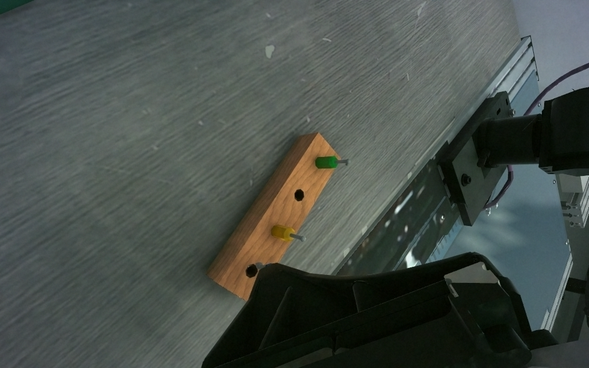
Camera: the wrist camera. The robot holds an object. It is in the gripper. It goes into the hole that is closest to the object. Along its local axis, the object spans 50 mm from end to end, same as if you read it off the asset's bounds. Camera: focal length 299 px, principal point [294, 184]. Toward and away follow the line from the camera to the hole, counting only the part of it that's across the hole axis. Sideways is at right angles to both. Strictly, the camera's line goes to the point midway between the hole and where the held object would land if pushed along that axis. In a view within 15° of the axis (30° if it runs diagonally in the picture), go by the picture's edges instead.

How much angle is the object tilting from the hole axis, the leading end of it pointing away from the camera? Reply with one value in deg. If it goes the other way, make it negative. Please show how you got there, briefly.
If it were straight, the object would be seen about 32° from end-on
It's seen about 32° from end-on
Its back end leans 32 - 32 = 0°
=> 0
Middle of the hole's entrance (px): [251, 270]
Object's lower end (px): [256, 263]
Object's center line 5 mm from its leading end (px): [259, 265]
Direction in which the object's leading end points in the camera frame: [-0.57, -0.03, 0.82]
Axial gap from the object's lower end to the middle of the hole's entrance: 5.4 mm
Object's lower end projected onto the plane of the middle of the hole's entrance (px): [252, 261]
